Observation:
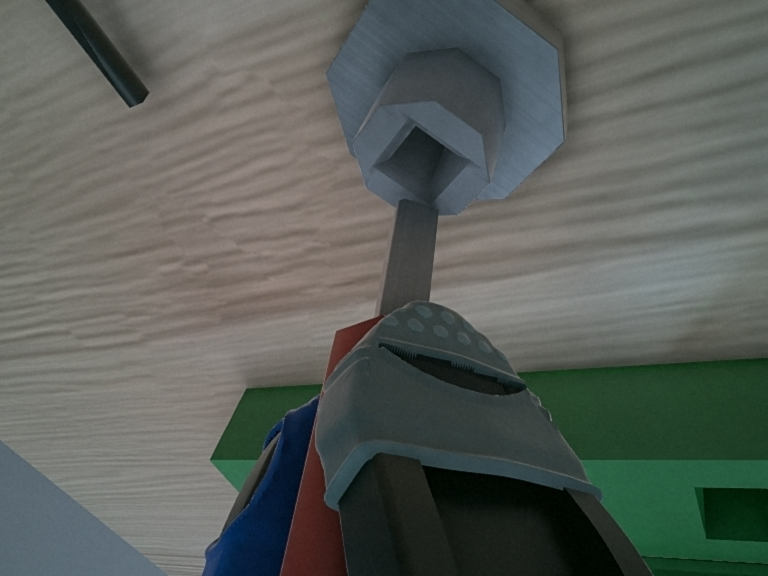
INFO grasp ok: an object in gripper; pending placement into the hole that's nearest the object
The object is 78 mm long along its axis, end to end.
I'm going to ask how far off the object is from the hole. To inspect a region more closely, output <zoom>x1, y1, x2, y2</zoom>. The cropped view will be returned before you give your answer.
<zoom>270, 80, 580, 390</zoom>
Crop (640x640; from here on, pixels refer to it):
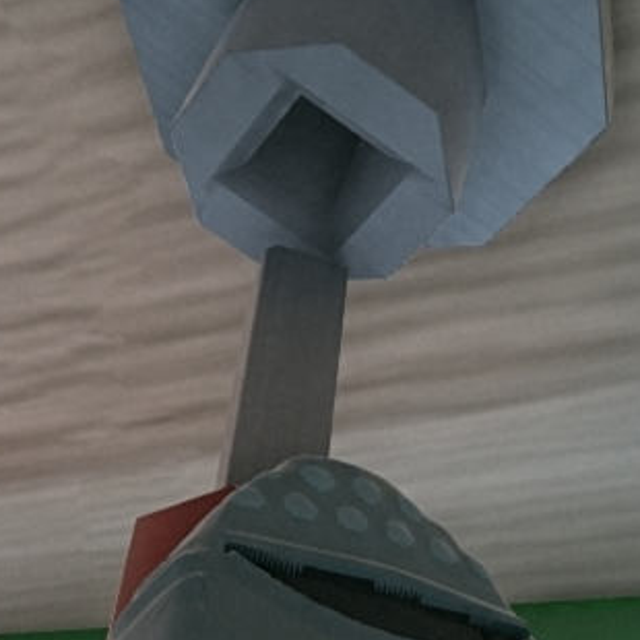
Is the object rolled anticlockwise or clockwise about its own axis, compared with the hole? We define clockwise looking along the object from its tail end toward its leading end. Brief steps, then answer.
Across its leading end, its midline runs from [260, 266] to [337, 285]
Matched to the hole, that would run from [265, 256] to [331, 294]
So it's rolled about 19° anticlockwise
So: anticlockwise
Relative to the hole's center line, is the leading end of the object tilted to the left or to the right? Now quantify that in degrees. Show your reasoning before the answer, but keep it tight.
Leading end at [298, 275]
20 mm back along its center line: [276, 434]
If it were straight, that would be at [240, 427]
The difference has a component of 36.1 px to the right
At about 12.5 px/mm, that's 36.1 / 12.5 = 2.9 mm
Its tail end leans asin(2.9 / 20) = 8° that way, so its leading end points to the left
So: left, 8 deg
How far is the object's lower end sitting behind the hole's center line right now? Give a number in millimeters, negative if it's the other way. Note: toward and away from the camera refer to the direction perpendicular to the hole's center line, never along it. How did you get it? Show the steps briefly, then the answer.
Leading end at [298, 275], hole at [310, 172]
Gap along the axis ≈ 3.3 mm
Pushed straight in, it lands at [307, 254]
Its miss has a component of 77.2 px away from the viewer
Scale that way ≈ 8.99 px/mm
Offset = 77.2 / 8.99 = 8.6 mm
So: 8.6
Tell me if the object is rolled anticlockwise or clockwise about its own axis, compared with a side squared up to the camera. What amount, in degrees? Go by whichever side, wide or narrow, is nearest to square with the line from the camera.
clockwise, 8 deg
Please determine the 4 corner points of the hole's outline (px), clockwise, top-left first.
[290, 85], [406, 167], [328, 251], [218, 176]
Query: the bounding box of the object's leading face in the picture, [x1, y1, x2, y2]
[251, 235, 347, 313]
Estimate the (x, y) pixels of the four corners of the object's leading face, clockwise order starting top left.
[269, 235], [347, 255], [327, 313], [251, 295]
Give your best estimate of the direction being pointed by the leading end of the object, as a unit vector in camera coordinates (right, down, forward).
[0.12, -0.71, 0.69]
